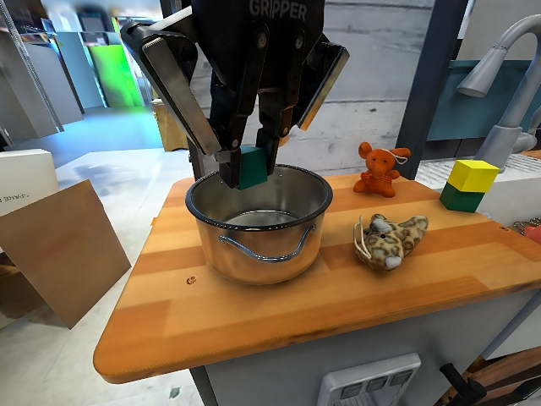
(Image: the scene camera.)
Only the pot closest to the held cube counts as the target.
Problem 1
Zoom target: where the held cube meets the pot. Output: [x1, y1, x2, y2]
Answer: [140, 80, 400, 340]
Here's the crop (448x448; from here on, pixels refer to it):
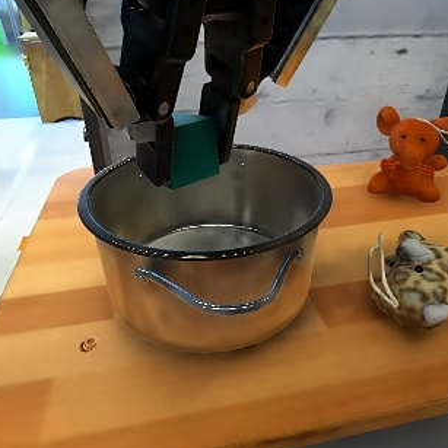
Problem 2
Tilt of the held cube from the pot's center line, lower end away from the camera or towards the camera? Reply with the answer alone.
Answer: Towards
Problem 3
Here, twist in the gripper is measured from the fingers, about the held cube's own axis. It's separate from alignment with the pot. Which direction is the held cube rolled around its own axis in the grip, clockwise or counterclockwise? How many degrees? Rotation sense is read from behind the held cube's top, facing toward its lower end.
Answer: 0°
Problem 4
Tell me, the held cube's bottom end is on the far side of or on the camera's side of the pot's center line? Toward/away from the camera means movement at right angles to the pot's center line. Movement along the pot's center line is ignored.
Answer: Far side
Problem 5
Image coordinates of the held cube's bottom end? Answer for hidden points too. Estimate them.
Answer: [181, 175]
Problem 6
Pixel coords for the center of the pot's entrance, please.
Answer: [206, 183]
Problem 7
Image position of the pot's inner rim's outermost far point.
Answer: [201, 145]
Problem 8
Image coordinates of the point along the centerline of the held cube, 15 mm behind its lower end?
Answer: [177, 147]
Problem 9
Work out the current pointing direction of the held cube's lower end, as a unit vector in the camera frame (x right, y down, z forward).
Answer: [0.09, 0.90, 0.43]
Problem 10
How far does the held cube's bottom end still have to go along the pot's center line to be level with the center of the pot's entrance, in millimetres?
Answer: 4.1 mm
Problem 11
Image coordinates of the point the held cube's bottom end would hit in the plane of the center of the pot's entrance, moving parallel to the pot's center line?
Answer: [182, 182]
